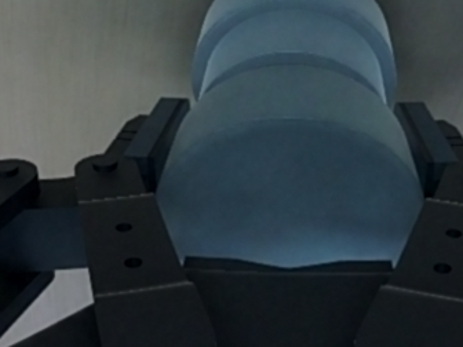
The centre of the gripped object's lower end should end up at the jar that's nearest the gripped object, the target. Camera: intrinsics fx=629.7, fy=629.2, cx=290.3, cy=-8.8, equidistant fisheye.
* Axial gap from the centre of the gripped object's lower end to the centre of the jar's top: 7 mm
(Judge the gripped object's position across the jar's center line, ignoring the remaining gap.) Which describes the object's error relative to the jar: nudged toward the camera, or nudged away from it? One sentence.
It's nudged away from the camera.
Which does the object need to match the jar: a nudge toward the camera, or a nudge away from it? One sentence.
It needs a nudge toward the camera.
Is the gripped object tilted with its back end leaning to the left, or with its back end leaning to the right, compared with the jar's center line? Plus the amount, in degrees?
Right, 1°
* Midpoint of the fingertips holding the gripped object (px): [291, 141]
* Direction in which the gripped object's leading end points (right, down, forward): [0.01, -0.29, 0.96]
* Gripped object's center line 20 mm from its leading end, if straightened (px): [287, 241]
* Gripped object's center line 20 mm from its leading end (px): [289, 229]
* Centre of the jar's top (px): [291, 134]
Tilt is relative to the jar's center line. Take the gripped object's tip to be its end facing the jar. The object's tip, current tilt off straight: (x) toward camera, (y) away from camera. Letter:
y
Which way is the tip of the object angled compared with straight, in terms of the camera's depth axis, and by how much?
Away from the camera, 10°
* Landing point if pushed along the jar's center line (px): [291, 154]
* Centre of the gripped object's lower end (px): [290, 174]
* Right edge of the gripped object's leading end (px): [409, 176]
